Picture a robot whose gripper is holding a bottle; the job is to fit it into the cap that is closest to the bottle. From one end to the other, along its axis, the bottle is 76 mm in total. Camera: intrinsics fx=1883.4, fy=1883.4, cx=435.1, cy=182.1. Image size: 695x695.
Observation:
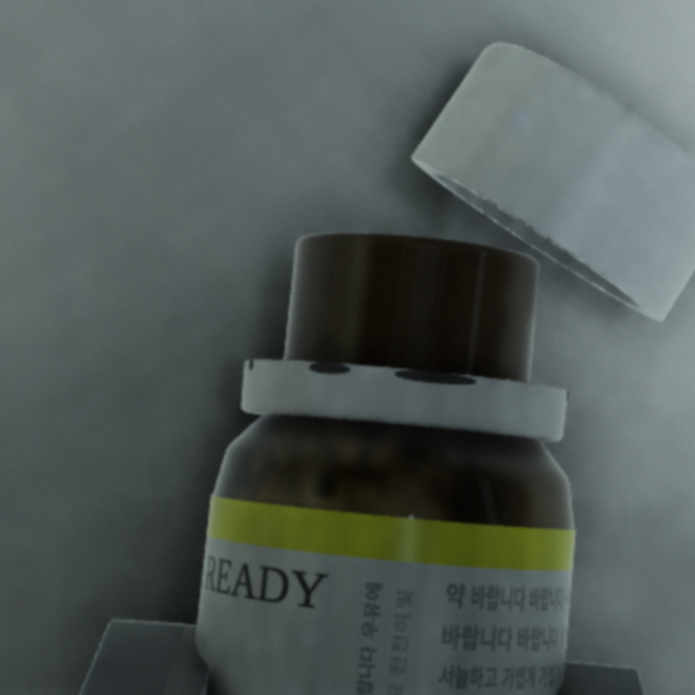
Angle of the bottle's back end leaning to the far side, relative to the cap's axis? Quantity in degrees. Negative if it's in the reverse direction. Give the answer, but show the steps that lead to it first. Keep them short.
If it were straight, the bottle would be seen about 89° from end-on
It's seen about 84° from end-on
Its back end leans 89 - 84 = 5° to the near side, so its leading end points to the far side
So: -5

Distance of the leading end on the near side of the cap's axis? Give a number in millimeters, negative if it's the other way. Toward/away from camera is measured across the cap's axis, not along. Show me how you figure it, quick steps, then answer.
Leading end at x=418, y=249, cap at x=535, y=239
Gap along the axis ≈ 5.4 mm
Pushed straight in, it lands at x=462, y=182
Its miss has a component of 7.6 px to the near side
Scale that way ≈ 0.78 px/mm
Offset = 7.6 / 0.78 = 9.7 mm
So: 9.7

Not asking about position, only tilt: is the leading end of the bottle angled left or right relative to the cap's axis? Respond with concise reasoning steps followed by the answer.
Leading end at x=418, y=249
20 mm back along its center line: x=389, y=551
If it were straight, that would be at x=253, y=500
The difference has a component of 141.5 px right
At about 15.13 px/mm, that's 141.5 / 15.13 = 9.4 mm
Its back end leans asin(9.4 / 20) = 28° that way, so its leading end points left
So: Left

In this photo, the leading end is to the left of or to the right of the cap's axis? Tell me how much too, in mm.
Left, 6.5 mm

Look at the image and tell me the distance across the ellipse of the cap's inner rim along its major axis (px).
248 px

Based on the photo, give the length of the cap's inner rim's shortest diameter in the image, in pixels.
13 px

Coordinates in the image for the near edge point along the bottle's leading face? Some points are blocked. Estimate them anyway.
x=417, y=235

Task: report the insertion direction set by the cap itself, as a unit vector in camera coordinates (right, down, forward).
[0.55, -0.83, 0.05]

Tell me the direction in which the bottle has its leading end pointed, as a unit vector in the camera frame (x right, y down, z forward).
[0.09, -0.98, 0.15]

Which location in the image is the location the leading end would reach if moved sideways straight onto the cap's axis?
x=494, y=302
